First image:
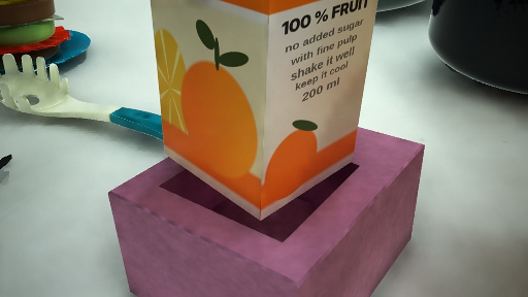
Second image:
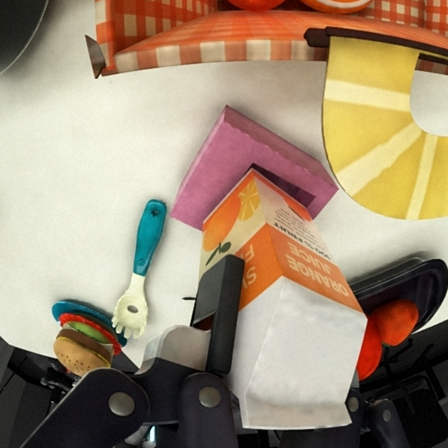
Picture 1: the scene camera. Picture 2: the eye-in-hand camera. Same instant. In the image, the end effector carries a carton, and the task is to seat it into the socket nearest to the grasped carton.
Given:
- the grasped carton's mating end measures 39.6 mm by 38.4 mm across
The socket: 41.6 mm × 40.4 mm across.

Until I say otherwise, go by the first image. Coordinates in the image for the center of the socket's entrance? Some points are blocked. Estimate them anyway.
[261, 175]

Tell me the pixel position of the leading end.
[259, 157]

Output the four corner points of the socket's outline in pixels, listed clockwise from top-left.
[156, 186], [247, 129], [362, 165], [282, 242]

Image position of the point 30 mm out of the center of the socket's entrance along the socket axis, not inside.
[257, 73]

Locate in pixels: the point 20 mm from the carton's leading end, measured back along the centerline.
[261, 93]

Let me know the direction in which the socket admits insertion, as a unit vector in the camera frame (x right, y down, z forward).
[0.03, 0.87, 0.49]

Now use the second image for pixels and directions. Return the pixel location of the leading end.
[254, 214]

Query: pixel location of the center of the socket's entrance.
[263, 209]

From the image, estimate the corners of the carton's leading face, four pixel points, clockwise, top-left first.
[251, 165], [305, 207], [258, 254], [203, 221]

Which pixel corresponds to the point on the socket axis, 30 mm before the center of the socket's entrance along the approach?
[270, 247]

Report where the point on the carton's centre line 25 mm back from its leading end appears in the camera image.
[261, 243]

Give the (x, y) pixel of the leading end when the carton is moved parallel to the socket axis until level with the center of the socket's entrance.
[254, 211]

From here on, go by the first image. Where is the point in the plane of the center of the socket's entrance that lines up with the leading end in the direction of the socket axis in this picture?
[259, 166]

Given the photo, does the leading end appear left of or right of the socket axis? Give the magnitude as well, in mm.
0.5 mm left

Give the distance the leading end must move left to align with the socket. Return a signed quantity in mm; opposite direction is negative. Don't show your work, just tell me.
-0.5

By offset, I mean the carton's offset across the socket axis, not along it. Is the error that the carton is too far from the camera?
Yes

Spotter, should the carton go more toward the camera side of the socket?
Yes

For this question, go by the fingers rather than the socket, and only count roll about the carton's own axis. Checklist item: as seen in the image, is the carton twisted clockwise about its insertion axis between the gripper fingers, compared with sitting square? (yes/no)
Yes

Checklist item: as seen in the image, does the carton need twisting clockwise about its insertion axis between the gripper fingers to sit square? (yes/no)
No

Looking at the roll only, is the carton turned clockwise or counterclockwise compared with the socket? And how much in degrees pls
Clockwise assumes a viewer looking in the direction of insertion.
9° clockwise

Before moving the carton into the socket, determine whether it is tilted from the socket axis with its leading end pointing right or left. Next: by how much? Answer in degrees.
4° left

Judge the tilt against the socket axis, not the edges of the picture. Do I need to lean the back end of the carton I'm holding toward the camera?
No.

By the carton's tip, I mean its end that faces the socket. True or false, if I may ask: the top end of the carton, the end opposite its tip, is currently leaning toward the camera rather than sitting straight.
True
